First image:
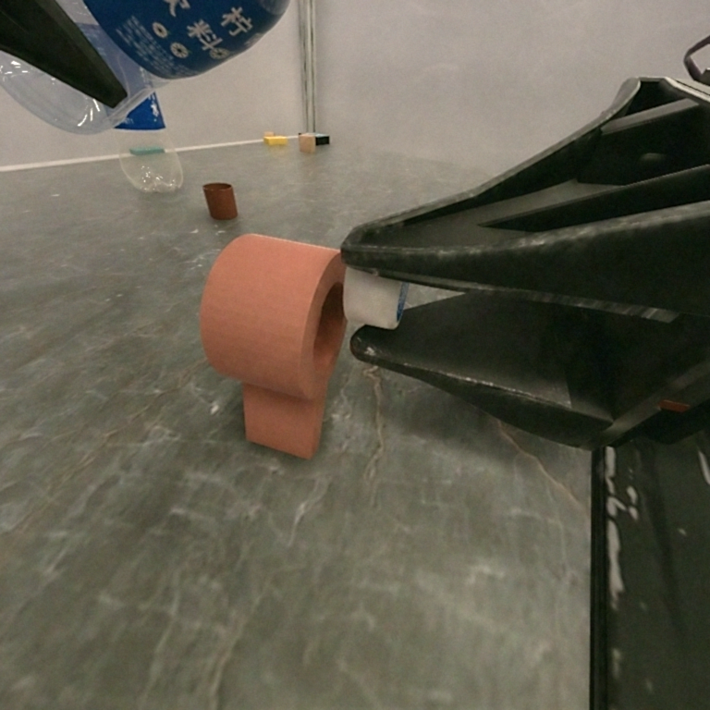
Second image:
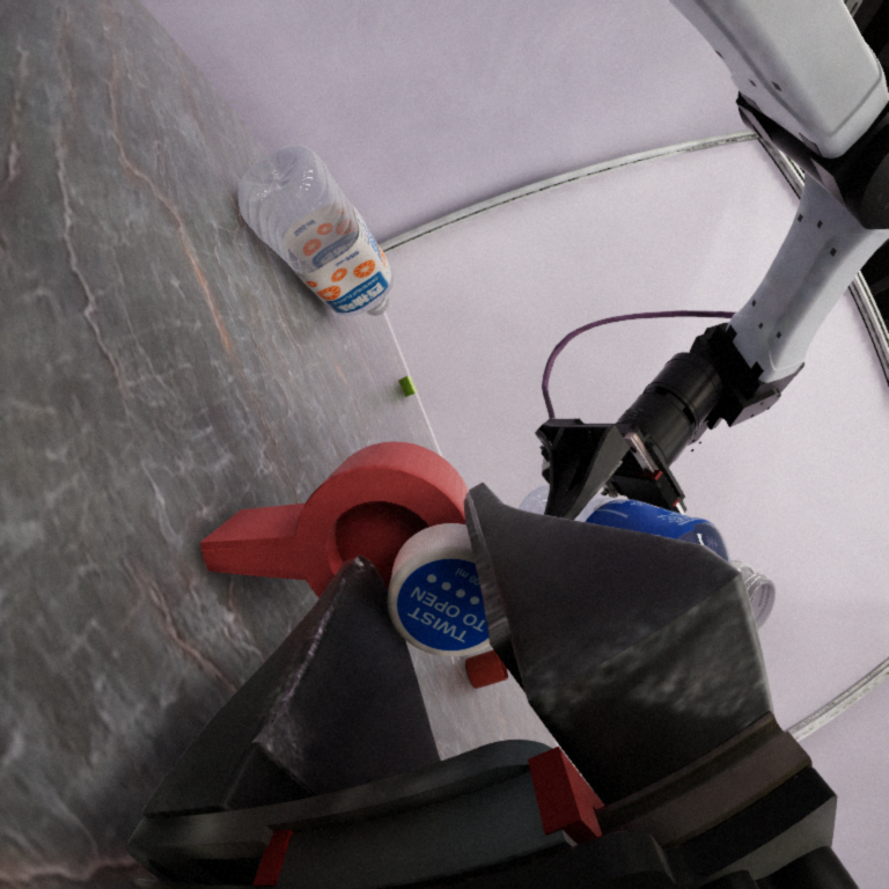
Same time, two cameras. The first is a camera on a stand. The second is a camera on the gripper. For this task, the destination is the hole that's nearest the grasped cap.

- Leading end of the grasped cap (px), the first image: (359, 274)
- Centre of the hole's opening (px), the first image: (330, 328)
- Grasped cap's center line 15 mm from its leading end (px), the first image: (404, 283)
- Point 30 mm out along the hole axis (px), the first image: (417, 348)
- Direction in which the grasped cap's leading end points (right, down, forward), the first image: [-0.95, -0.24, 0.21]
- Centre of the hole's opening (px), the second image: (382, 555)
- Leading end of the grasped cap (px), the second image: (451, 577)
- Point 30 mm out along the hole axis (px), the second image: (360, 615)
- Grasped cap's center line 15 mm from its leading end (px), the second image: (451, 606)
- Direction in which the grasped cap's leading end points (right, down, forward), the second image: [0.02, -0.16, 0.99]
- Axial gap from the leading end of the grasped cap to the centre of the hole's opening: 6.0 mm
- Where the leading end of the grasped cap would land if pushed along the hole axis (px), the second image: (451, 567)
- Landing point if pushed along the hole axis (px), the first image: (341, 271)

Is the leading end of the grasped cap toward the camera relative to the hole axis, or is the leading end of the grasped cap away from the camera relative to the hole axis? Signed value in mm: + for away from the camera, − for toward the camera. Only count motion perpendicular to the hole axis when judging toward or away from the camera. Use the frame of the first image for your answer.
-0.7

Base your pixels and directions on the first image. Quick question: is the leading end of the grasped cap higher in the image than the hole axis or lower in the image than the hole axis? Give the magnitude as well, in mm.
Higher, 19.2 mm

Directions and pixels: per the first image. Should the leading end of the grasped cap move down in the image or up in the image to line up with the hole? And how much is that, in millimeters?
Down, 19.2 mm

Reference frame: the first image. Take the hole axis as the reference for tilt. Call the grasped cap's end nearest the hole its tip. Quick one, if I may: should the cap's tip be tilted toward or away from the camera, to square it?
Toward

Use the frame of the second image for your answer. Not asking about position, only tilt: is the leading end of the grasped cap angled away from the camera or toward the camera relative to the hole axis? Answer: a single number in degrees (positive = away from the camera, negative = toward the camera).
+3

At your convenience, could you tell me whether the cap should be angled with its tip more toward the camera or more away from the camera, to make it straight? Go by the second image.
Toward
